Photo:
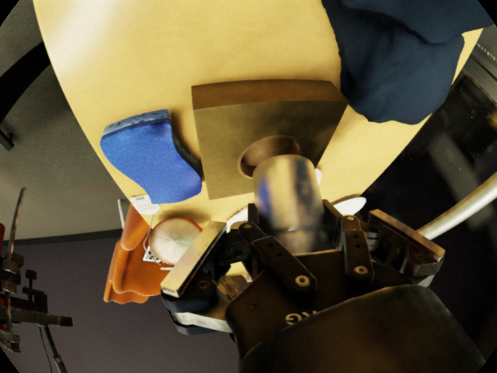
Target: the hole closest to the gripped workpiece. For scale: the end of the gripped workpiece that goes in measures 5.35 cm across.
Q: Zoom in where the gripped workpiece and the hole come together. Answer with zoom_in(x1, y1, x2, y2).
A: zoom_in(230, 100, 410, 280)
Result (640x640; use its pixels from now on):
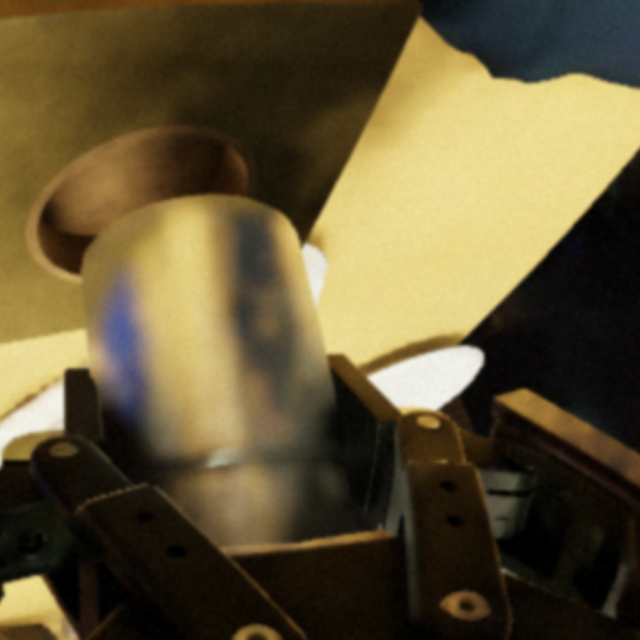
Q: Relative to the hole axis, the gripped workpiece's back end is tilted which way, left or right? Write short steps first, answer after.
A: Leading end at (187, 242)
50 mm back along its center line: (218, 445)
If it were straight, that would be at (261, 428)
The difference has a component of 45.7 px left
At about 4.59 px/mm, that's 45.7 / 4.59 = 10.0 mm
Its back end leans asin(10.0 / 50) = 12° that way, so its leading end points right
Answer: left
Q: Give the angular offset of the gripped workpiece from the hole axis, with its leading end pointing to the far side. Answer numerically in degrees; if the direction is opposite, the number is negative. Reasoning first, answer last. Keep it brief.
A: If it were straight, the gripped workpiece would be seen about 58° from end-on
It's seen about 64° from end-on
Its back end leans 64 - 58 = 6° to the far side, so its leading end points to the near side
Answer: -6
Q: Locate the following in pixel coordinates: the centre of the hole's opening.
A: (145, 213)
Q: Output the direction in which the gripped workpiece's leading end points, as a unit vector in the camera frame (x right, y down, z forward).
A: [-0.08, -0.92, 0.38]
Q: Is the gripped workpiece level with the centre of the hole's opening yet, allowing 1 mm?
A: no
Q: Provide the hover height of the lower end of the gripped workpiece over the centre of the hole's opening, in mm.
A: 12.2 mm
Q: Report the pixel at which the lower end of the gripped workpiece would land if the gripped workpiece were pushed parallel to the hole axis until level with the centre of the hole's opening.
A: (171, 204)
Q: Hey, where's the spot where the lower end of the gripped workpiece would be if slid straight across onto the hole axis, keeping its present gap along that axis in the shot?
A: (160, 252)
